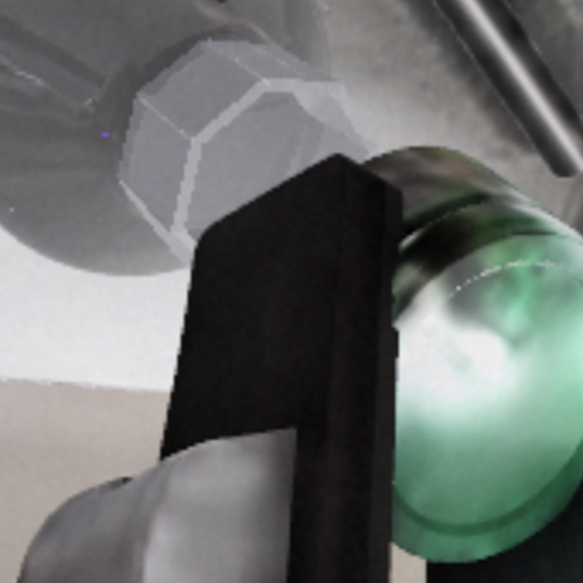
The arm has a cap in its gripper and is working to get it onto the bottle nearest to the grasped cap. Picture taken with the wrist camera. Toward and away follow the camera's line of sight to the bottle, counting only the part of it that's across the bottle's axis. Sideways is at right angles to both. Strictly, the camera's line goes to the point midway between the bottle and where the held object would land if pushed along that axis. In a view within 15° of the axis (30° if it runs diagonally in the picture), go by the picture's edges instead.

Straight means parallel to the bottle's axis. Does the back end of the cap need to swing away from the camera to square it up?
Yes

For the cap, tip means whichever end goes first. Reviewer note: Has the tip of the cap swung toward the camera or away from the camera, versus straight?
The tip has swung 4° away from the camera.

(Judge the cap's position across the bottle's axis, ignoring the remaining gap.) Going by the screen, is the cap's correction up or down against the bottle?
The correction is up on the screen.

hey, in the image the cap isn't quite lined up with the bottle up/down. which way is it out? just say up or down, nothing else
down

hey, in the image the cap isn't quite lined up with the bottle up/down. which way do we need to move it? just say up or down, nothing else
up

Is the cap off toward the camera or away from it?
away

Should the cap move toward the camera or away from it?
toward

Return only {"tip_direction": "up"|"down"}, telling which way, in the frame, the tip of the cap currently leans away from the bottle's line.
{"tip_direction": "up"}
